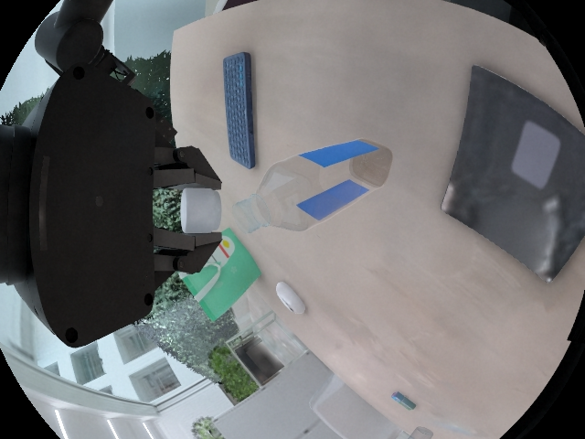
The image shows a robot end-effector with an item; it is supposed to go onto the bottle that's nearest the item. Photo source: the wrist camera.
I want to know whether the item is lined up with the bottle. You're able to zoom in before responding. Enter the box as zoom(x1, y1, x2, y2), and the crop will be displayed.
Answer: zoom(180, 140, 280, 240)
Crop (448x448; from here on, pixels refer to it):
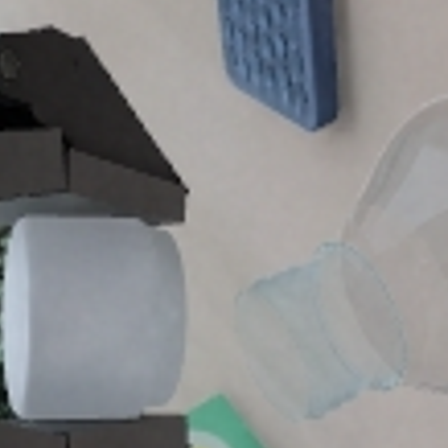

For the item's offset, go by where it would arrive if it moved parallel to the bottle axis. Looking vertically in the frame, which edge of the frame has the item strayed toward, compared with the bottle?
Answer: The top edge

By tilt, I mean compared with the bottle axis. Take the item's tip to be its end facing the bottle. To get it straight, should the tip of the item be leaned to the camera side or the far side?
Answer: Lean it 3° to the camera side.

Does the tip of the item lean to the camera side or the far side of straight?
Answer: It leans to the far side, by 3°.

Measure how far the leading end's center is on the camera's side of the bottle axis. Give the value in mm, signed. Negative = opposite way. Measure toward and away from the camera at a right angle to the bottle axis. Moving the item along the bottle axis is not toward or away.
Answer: +2.9

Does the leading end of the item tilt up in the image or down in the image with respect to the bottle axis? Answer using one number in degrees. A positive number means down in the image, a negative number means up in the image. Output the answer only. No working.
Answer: +22

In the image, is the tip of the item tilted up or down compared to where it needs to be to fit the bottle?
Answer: down

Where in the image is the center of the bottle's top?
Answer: (280, 352)

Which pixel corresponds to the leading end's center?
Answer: (160, 317)

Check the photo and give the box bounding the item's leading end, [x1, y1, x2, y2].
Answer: [136, 228, 187, 406]

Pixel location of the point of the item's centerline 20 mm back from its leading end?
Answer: (41, 317)

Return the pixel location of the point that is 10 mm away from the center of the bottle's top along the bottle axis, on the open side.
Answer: (231, 375)

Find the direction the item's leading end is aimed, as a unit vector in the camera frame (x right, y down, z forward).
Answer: [0.80, -0.01, 0.60]

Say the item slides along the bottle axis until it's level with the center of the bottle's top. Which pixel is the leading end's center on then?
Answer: (254, 277)

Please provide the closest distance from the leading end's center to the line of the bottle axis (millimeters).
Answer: 13.9 mm
